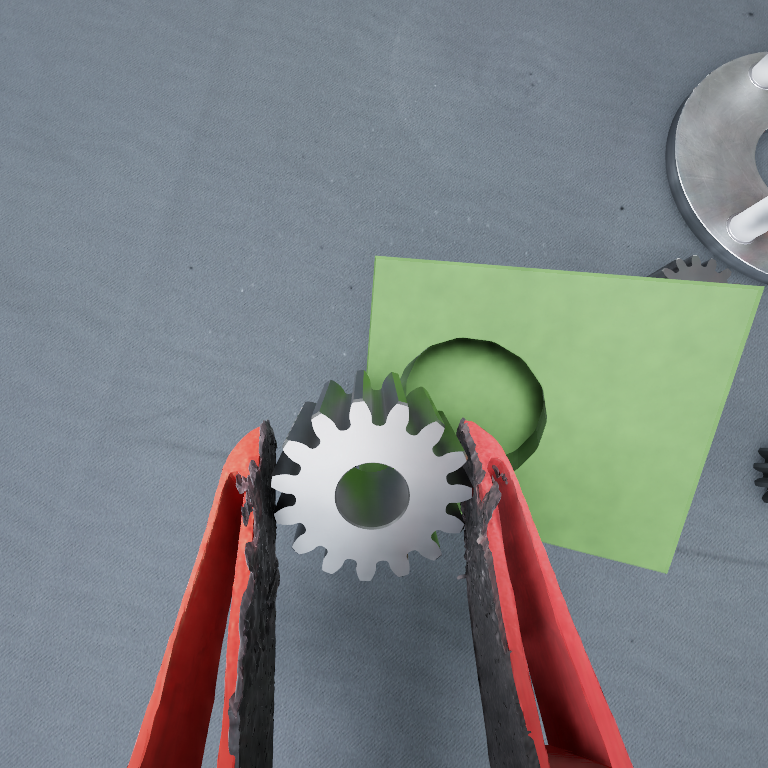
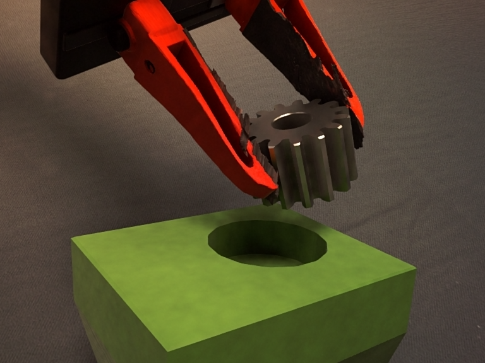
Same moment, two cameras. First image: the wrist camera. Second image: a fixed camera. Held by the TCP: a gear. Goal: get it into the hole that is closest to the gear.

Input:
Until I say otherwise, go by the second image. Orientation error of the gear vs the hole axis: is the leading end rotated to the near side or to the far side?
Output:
far side

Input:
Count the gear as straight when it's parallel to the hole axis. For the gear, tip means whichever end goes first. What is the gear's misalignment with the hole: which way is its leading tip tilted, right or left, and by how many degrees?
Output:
Right, 14 degrees

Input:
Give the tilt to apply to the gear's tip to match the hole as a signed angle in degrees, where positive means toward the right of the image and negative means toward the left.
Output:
-14°

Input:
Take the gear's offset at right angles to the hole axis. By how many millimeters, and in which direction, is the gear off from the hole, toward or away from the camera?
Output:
20.1 mm away from the camera

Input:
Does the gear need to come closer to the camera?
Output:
Yes.
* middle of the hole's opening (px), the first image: (465, 412)
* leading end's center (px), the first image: (371, 446)
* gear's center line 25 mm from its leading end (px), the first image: (372, 495)
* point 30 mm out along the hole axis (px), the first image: (449, 454)
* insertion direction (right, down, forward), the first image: [0.30, -0.24, 0.92]
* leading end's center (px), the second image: (303, 180)
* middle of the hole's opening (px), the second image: (267, 240)
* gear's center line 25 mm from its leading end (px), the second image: (291, 122)
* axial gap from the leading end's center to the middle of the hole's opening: 18.6 mm
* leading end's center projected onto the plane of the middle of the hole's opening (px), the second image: (299, 224)
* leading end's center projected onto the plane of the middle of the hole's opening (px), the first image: (391, 423)
